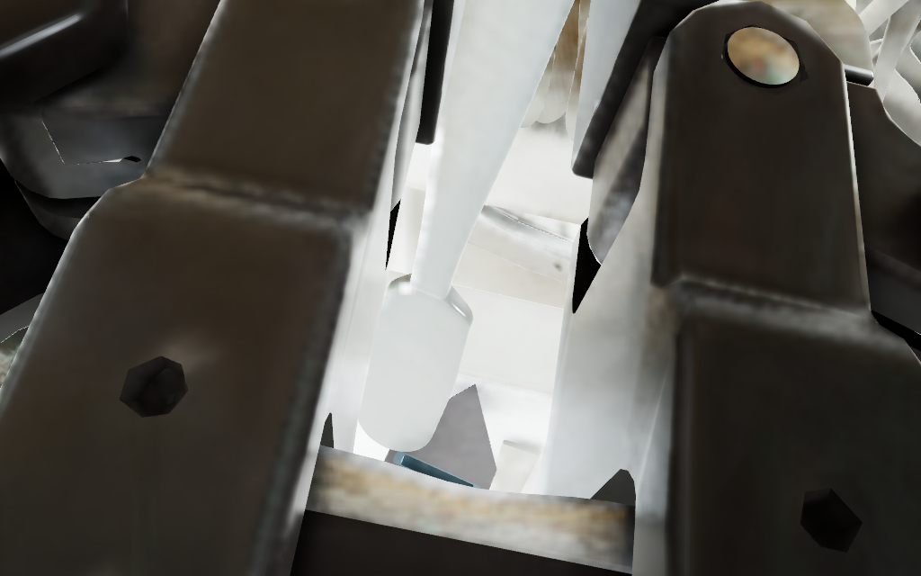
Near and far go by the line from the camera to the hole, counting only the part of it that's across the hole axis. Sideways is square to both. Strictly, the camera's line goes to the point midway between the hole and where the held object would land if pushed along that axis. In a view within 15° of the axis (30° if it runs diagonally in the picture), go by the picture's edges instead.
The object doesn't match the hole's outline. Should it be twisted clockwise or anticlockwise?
clockwise
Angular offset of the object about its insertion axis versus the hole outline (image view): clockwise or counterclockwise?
counterclockwise
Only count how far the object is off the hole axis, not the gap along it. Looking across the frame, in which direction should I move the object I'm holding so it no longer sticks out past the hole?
To the right.
